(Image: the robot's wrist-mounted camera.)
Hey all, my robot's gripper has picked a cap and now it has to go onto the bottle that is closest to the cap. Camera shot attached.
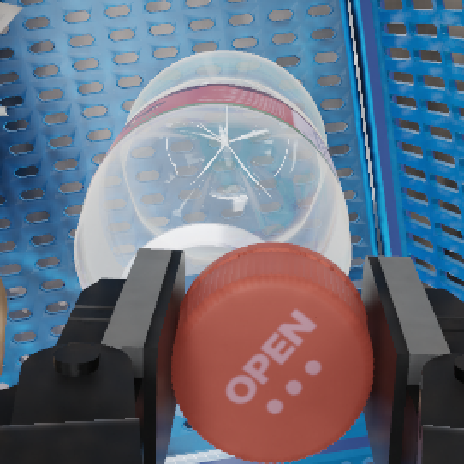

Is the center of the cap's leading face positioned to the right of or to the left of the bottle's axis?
Right
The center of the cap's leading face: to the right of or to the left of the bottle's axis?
Right
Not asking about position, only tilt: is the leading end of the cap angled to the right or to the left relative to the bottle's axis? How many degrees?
Right, 1°
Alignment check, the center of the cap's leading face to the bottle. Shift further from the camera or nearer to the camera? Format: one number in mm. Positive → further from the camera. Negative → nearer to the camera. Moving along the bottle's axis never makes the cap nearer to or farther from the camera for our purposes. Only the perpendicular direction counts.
6
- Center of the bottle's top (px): (207, 313)
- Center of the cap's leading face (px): (272, 333)
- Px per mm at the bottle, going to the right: 5.8
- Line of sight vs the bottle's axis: 22°
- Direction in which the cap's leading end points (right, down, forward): [-0.05, -0.21, 0.98]
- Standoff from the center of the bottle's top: 22 mm
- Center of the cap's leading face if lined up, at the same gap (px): (200, 368)
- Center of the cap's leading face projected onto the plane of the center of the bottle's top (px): (270, 283)
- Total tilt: 1°
